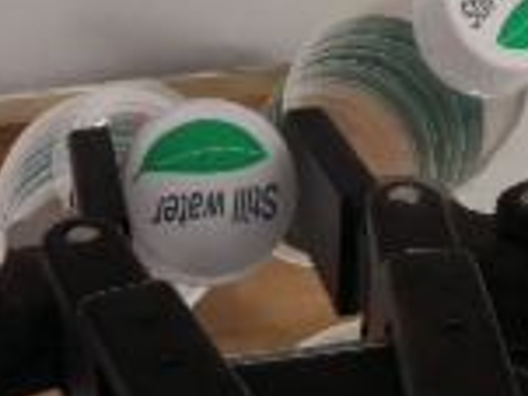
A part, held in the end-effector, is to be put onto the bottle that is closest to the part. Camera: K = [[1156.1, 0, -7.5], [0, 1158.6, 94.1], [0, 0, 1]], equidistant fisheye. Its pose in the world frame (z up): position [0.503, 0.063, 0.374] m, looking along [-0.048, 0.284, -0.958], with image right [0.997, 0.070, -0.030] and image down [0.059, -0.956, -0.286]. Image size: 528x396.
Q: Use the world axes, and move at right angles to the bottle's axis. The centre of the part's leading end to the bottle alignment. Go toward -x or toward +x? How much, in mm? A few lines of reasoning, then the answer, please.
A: Move to the right ≈ -10.8 mm, along [1.00, 0.07, 0.00]
Move toward the bottom of the picture ≈ -11.7 mm, along [0.07, -1.00, 0.00]
x: -10.8 × 1.0 + -11.7 × 0.07 = -11.6 mm
Answer: 11.6 mm -x
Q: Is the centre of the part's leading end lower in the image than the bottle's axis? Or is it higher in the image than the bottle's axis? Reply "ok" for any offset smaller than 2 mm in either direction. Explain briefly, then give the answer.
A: Bottom at (199, 199), bottle at (138, 142)
Gap along the axis ≈ 2.9 mm
Pushed straight on, it lands at (197, 202)
Its miss has a component of 60.9 px toward the bottom of the picture
Scale that way ≈ 5.2 px/mm
Offset = 60.9 / 5.2 = 11.7 mm
Answer: Lower
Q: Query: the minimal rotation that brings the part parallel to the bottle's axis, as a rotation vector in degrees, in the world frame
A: [-2, 2, 0]
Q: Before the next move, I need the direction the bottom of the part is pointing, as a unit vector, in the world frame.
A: [0.03, 0.04, -1.00]
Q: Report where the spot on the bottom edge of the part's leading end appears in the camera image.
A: (202, 287)
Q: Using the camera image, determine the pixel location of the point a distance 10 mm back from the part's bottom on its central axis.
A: (206, 190)
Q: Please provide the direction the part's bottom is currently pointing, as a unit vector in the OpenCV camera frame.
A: [0.06, 0.25, 0.97]
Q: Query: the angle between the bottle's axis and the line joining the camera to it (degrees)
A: 15
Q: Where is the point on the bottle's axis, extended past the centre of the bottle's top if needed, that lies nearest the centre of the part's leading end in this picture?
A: (139, 139)
